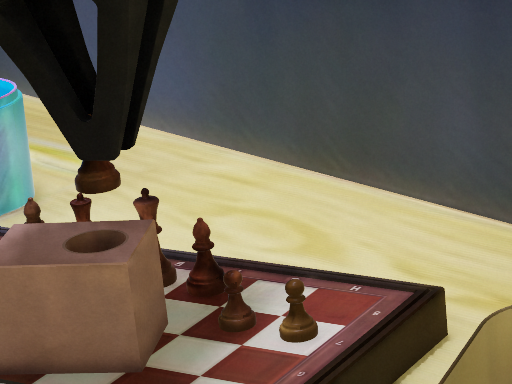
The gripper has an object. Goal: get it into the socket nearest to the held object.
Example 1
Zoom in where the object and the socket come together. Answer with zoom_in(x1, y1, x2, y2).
zoom_in(10, 130, 170, 290)
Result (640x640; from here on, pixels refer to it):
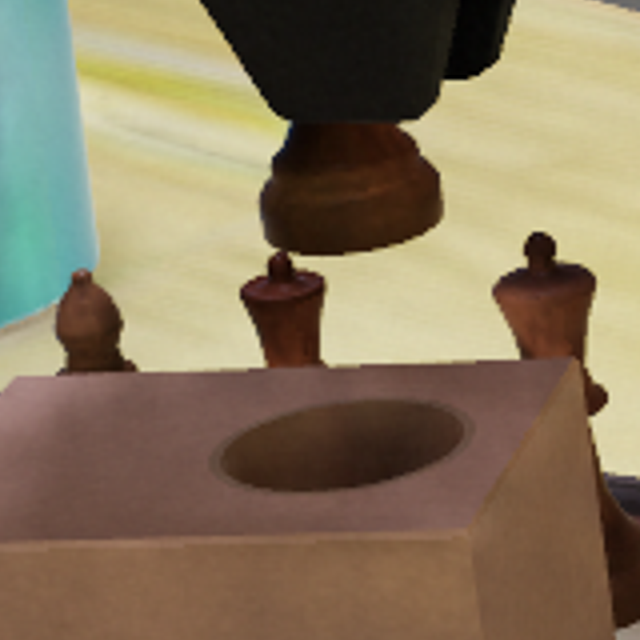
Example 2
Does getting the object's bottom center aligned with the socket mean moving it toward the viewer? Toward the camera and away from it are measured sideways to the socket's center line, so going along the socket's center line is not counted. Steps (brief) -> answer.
Bottom at [354, 227], socket at [342, 445]
Gap along the axis ≈ 15.4 mm
Pushed straight in, it lands at [378, 396]
Its miss has a component of 43.3 px away from the viewer
Scale that way ≈ 4.05 px/mm
Offset = 43.3 / 4.05 = 10.7 mm
Answer: yes
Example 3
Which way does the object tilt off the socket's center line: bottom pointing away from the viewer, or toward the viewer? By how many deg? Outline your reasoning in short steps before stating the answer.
Bottom at [354, 227]
10 mm back along its center line: [338, 115]
If it were straight, that would be at [339, 116]
The difference has a component of 0.7 px away from the viewer
At about 3.62 px/mm, that's 0.7 / 3.62 = 0.2 mm
Its upper end leans asin(0.2 / 10) = 1° that way, so its bottom points toward the viewer
Answer: toward, 1°
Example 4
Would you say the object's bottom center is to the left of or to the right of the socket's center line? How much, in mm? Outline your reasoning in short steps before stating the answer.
Bottom at [354, 227], socket at [342, 445]
Gap along the axis ≈ 15.4 mm
Pushed straight in, it lands at [378, 396]
Its miss has a component of 42.0 px to the right
Scale that way ≈ 11.87 px/mm
Offset = 42.0 / 11.87 = 3.5 mm
Answer: right, 3.5 mm
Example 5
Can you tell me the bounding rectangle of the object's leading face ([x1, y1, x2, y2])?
[263, 198, 445, 258]
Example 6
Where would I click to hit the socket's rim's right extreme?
[464, 428]
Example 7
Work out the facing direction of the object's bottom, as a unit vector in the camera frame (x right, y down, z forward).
[0.11, 0.94, 0.31]
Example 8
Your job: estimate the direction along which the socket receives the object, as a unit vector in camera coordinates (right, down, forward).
[0.10, 0.94, 0.33]
